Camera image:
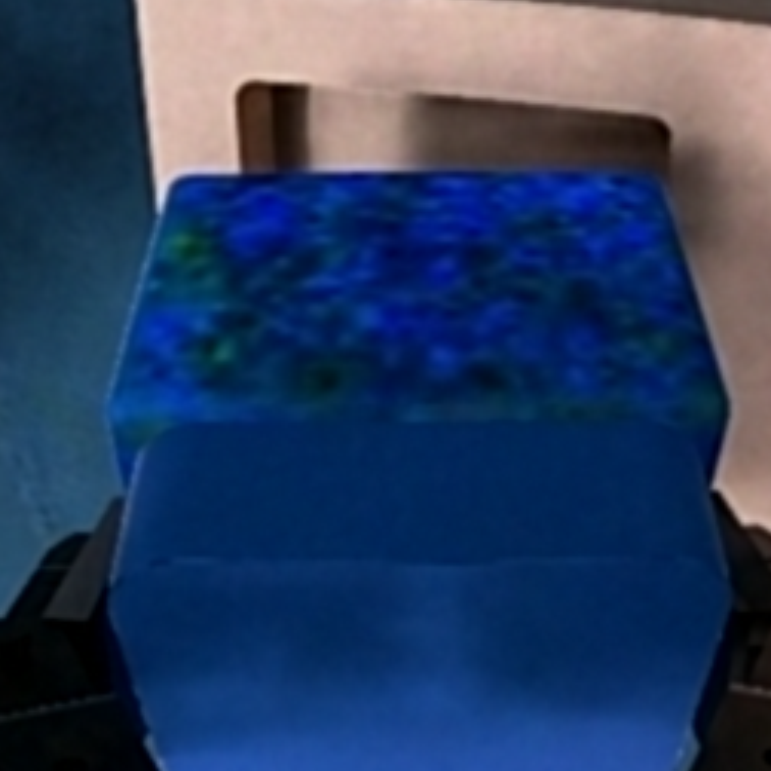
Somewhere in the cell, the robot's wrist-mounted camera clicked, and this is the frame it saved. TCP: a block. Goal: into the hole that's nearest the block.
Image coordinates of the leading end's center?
(415, 362)
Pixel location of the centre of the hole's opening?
(444, 289)
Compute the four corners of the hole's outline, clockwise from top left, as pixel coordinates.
(233, 78), (675, 117), (629, 477), (261, 425)
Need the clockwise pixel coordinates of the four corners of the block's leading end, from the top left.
(163, 173), (666, 171), (613, 509), (217, 511)
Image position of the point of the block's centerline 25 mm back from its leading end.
(417, 491)
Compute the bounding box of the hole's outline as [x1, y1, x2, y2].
[233, 78, 675, 477]
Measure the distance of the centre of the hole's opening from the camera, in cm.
18.5 cm
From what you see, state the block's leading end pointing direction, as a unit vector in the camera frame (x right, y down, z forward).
[-0.01, -0.63, 0.77]
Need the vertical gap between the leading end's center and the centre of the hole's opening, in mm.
20.0 mm
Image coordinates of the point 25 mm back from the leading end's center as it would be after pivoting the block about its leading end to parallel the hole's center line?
(371, 472)
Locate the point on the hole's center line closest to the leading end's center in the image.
(415, 360)
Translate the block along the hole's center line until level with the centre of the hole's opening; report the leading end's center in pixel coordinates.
(443, 291)
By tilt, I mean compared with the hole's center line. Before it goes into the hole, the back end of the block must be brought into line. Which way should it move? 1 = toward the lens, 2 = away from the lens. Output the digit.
1
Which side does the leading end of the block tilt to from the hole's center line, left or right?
left
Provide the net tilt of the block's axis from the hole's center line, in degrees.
15°
